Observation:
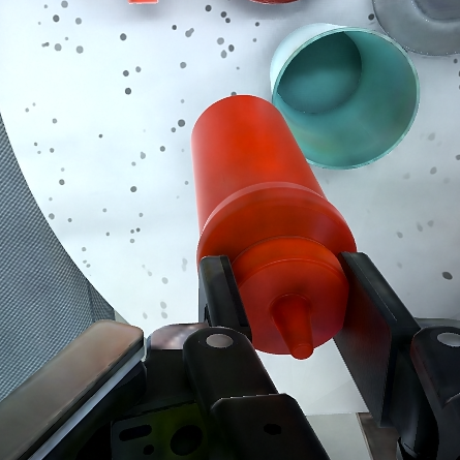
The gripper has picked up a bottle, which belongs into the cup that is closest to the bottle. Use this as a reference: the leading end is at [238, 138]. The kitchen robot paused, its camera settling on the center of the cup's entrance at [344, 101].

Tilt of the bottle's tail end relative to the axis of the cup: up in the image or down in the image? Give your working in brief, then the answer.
Leading end at [238, 138]
50 mm back along its center line: [261, 216]
If it were straight, that would be at [247, 185]
The difference has a component of 31.8 px down in the image
At about 3.61 px/mm, that's 31.8 / 3.61 = 8.8 mm
Its tail end leans asin(8.8 / 50) = 10° that way, so its leading end points up in the image
Answer: down
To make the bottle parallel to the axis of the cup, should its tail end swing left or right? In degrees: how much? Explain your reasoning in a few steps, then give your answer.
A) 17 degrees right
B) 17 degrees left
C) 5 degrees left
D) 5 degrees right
Leading end at [238, 138]
50 mm back along its center line: [261, 216]
If it were straight, that would be at [247, 185]
The difference has a component of 16.9 px right
At about 3.87 px/mm, that's 16.9 / 3.87 = 4.4 mm
Its tail end leans asin(4.4 / 50) = 5° that way, so its leading end points left
Answer: C
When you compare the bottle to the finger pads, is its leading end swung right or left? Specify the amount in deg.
0 degrees
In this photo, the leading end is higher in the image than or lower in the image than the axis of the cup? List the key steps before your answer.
Leading end at [238, 138], cup at [344, 101]
Gap along the axis ≈ 17.4 mm
Pushed straight in, it lands at [236, 126]
Its miss has a component of 27.7 px down in the image
Scale that way ≈ 2.91 px/mm
Offset = 27.7 / 2.91 = 9.5 mm
Answer: lower
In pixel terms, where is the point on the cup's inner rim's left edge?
[275, 99]
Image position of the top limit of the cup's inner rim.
[353, 30]
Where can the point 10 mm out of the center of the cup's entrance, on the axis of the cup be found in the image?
[350, 107]
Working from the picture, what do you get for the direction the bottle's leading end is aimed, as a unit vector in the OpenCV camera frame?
[0.03, -0.52, 0.86]
